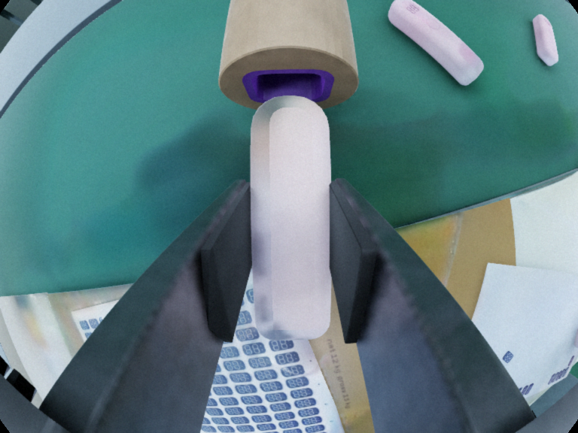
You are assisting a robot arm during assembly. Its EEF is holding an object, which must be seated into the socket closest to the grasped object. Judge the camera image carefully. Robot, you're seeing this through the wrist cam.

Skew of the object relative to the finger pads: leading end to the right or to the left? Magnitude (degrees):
0°
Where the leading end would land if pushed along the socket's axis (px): x=289, y=85
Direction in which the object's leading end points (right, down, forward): [-0.01, -1.00, -0.03]

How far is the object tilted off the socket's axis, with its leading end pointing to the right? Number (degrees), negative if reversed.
-1

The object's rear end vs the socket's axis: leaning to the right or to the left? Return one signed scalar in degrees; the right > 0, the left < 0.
1
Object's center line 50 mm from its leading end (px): x=290, y=223
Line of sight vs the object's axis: 65°

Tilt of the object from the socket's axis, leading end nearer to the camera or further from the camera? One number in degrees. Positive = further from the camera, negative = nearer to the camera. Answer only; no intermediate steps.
0

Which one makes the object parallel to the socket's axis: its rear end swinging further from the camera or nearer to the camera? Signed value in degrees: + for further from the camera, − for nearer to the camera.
0
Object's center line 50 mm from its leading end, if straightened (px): x=289, y=223
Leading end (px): x=289, y=103

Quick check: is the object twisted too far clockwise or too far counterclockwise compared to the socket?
clockwise

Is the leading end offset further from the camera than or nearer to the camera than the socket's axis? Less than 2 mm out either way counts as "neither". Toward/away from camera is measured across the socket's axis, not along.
Nearer

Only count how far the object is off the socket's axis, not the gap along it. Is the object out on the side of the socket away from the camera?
No
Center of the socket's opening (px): x=288, y=88
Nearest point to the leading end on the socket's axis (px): x=288, y=105
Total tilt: 1°
